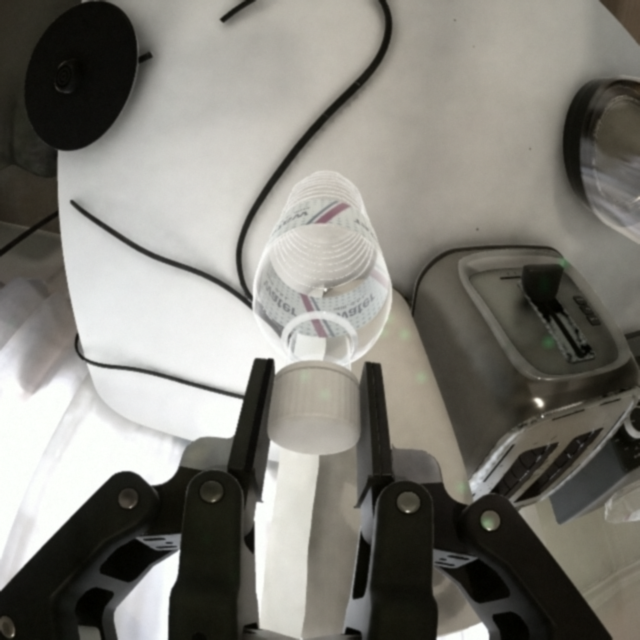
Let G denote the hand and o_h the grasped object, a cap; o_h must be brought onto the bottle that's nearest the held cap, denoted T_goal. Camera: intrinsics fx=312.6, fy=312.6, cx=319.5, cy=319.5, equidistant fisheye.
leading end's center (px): [315, 387]
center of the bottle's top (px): [317, 378]
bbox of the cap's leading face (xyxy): [272, 360, 358, 409]
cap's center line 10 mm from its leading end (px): [314, 414]
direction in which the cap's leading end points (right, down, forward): [0.03, -0.68, 0.73]
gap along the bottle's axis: 4.6 mm
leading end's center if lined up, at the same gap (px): [316, 388]
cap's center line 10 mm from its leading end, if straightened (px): [314, 413]
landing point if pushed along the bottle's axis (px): [316, 376]
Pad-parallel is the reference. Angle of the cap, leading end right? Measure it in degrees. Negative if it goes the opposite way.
0
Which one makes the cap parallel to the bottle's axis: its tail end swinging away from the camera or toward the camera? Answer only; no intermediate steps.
toward
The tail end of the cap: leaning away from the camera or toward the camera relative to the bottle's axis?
away
